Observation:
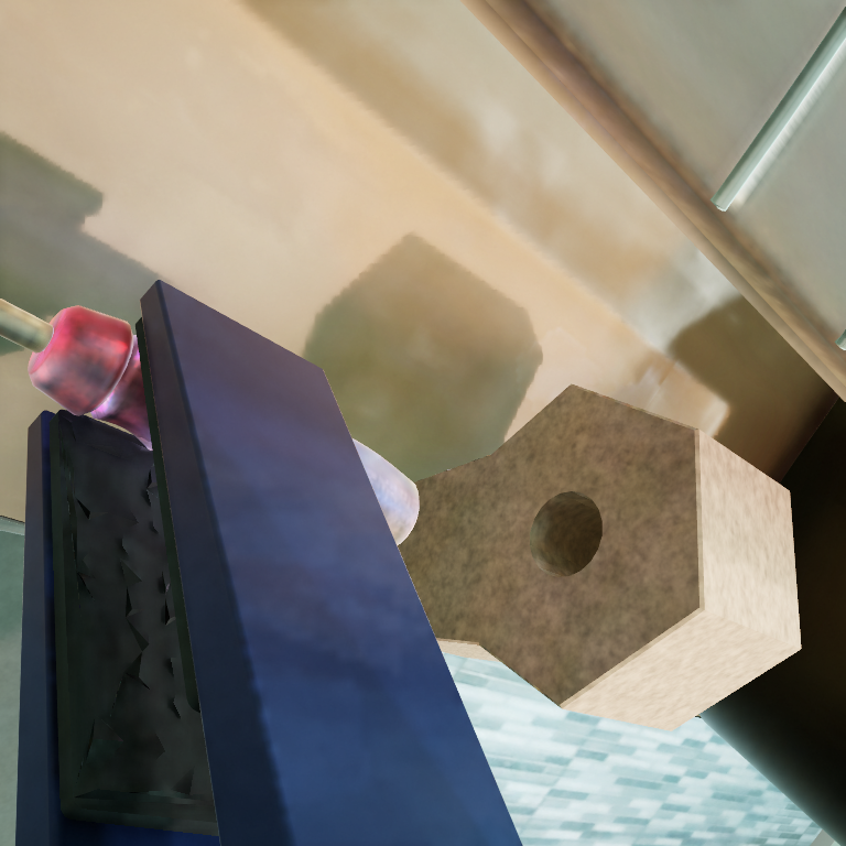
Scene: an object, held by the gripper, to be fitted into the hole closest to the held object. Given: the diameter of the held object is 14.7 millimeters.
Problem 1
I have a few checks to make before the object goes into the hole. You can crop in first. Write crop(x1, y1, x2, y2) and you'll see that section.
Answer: crop(330, 410, 690, 770)
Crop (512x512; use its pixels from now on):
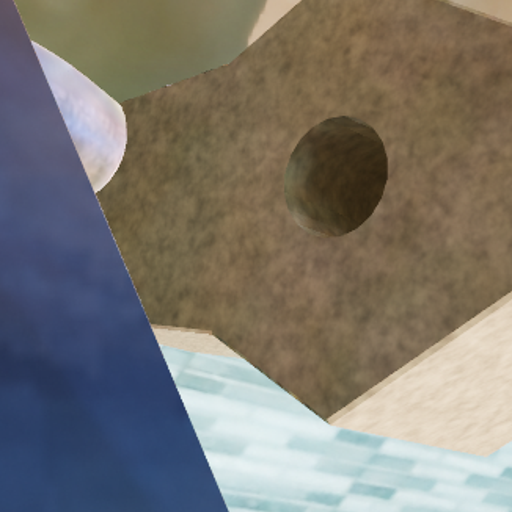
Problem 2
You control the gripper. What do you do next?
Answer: Tilt the object's rear end 5° down in the image and 5° toward the camera, pivoting on its leading end. Shift the object 7.8 mm up in the image and 4.8 mm toward the camera. Then push it straight in.
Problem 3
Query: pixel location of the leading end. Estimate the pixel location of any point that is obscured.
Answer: (94, 153)
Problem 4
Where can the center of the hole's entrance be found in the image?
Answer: (334, 176)
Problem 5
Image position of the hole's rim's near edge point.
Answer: (383, 194)
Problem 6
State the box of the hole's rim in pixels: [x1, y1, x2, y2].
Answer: [283, 116, 387, 237]
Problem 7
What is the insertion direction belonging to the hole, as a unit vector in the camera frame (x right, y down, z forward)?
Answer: [0.69, 0.33, 0.65]
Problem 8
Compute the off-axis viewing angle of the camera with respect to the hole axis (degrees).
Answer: 38°
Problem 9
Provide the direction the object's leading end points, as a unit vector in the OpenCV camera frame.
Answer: [0.70, 0.43, 0.57]
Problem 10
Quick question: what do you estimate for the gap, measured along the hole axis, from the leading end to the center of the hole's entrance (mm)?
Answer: 33.9 mm
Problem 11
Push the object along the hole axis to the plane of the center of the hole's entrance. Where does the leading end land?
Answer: (283, 223)
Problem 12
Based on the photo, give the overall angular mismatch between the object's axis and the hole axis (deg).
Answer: 7°
